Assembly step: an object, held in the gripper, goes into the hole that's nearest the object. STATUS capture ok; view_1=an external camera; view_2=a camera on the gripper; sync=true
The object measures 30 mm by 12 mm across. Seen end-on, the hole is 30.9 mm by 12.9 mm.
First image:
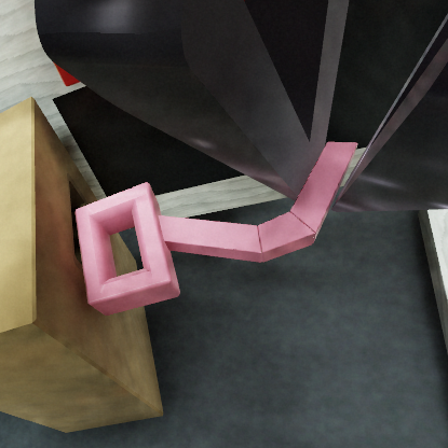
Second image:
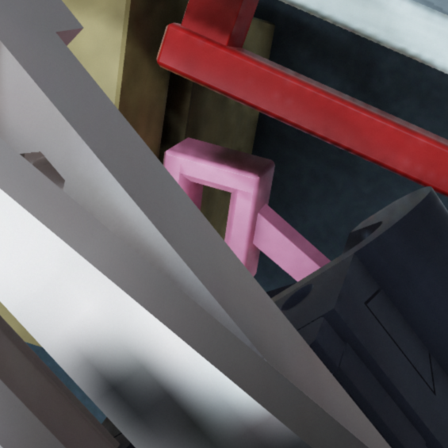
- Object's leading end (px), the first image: x=88, y=262
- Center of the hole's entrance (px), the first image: x=81, y=227
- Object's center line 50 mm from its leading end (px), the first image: x=281, y=199
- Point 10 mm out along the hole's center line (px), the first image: x=111, y=216
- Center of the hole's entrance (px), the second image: x=173, y=138
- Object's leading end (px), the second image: x=168, y=203
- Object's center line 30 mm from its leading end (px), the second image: x=292, y=239
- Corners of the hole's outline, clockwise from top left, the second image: x=170, y=68, x=194, y=69, x=175, y=199, x=151, y=209
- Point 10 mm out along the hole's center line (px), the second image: x=214, y=149
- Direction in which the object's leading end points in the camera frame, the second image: [-0.95, -0.28, 0.14]
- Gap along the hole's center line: 1.7 mm
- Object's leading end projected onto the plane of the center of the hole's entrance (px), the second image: x=162, y=201
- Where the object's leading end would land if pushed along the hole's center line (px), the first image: x=83, y=264

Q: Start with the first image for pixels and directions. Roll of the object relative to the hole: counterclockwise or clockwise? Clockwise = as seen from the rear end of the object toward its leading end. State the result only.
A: Counterclockwise

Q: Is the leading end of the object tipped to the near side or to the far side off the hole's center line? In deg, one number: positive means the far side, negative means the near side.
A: 0

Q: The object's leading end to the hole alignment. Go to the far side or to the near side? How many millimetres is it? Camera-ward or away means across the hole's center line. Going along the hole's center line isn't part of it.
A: Far side, 10.6 mm

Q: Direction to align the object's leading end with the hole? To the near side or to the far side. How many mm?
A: Far side, 10.6 mm

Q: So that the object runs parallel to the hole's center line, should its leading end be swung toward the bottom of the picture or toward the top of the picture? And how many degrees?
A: Down, 1°
